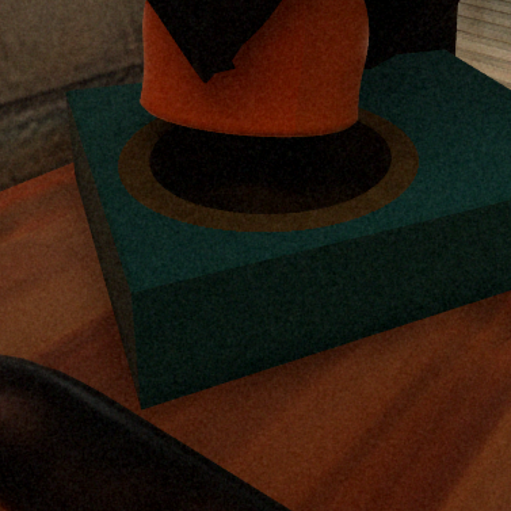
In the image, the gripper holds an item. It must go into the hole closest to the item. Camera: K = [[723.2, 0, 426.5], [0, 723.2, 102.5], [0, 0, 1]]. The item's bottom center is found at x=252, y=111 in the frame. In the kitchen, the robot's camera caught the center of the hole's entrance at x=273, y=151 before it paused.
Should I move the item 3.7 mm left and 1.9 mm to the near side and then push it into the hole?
Not yet. That move goes the wrong way. Tilt the item's tail end 5° left and 12° to the near side, pivoting on its bottom. Move the item 3.7 mm right and 1.9 mm to the near side. Then push it straight in.

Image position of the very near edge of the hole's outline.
x=275, y=214

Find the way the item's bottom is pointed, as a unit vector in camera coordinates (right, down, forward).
[-0.13, 0.98, 0.18]

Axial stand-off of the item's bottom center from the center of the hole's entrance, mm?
6.9 mm

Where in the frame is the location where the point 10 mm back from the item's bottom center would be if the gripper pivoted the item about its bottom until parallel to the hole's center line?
x=252, y=57

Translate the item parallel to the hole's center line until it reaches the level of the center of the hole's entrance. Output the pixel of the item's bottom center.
x=252, y=146
